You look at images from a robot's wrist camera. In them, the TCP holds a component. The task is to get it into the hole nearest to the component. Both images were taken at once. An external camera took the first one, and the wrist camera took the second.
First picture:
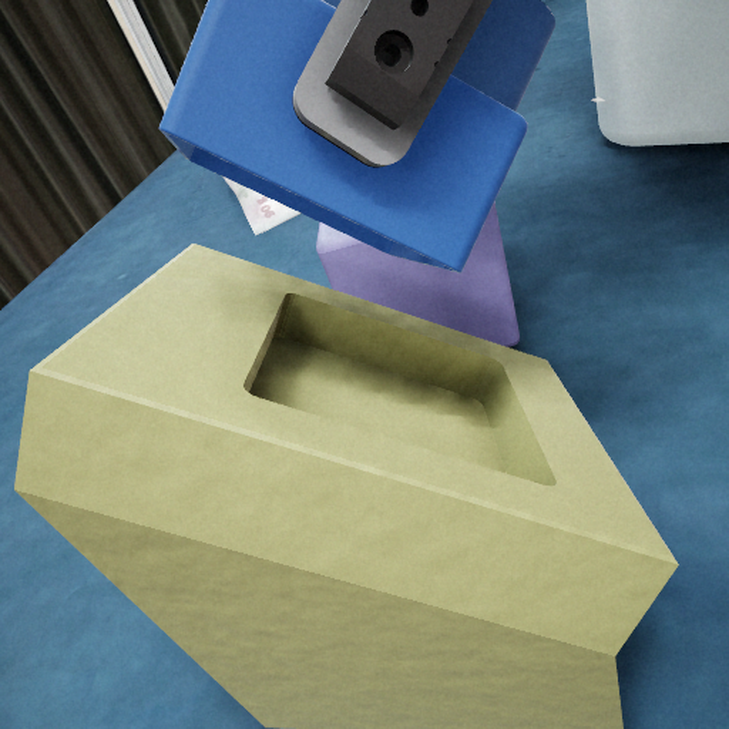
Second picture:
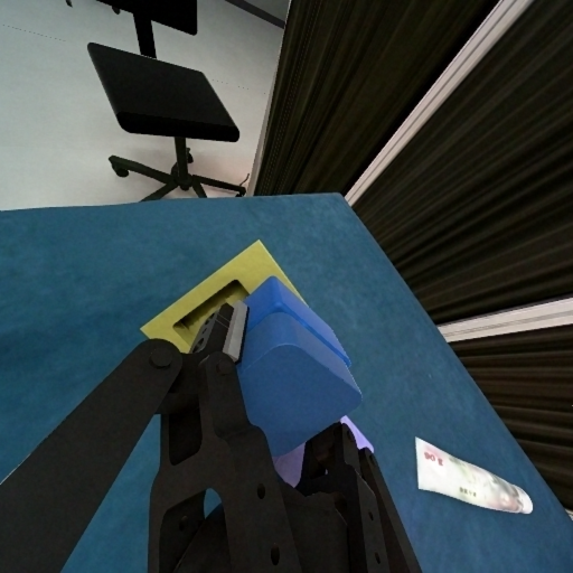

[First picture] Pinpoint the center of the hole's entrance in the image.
(399, 372)
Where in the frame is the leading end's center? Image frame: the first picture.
(304, 208)
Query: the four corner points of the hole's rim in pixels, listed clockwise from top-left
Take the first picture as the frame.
(287, 290), (500, 360), (560, 490), (239, 391)
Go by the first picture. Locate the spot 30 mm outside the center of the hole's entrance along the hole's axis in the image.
(445, 257)
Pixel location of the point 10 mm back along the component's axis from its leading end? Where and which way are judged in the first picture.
(321, 168)
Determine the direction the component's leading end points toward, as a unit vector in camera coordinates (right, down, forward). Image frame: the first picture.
[-0.41, 0.90, 0.13]
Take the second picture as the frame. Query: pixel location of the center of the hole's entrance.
(230, 332)
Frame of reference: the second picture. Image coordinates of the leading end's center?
(271, 333)
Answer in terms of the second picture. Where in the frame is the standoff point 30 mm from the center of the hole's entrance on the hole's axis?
(221, 351)
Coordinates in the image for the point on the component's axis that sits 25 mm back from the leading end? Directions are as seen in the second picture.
(275, 362)
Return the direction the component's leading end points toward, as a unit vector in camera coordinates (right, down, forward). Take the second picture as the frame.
[-0.16, -0.43, 0.89]
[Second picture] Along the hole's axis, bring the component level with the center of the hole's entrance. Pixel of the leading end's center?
(271, 319)
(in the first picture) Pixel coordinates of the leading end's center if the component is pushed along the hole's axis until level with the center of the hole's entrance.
(273, 314)
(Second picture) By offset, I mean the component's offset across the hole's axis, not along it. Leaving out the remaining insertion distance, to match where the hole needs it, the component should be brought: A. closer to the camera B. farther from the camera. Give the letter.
B
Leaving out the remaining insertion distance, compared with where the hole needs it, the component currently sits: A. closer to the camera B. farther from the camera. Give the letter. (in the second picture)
A
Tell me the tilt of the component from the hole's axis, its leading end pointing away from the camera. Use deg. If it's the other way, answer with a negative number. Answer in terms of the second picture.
-14
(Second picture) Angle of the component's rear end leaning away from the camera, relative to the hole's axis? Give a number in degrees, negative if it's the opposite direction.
+14
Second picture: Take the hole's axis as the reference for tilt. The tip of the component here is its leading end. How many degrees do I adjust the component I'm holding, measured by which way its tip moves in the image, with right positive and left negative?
7°
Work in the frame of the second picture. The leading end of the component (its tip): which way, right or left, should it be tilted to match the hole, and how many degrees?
Right, 7°
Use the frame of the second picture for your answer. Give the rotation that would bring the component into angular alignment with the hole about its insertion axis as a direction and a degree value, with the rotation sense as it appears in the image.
clockwise 8 deg
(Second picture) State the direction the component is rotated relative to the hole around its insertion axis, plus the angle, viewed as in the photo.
counterclockwise, 8°
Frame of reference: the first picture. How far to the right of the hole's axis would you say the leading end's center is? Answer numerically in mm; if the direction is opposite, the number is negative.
-34
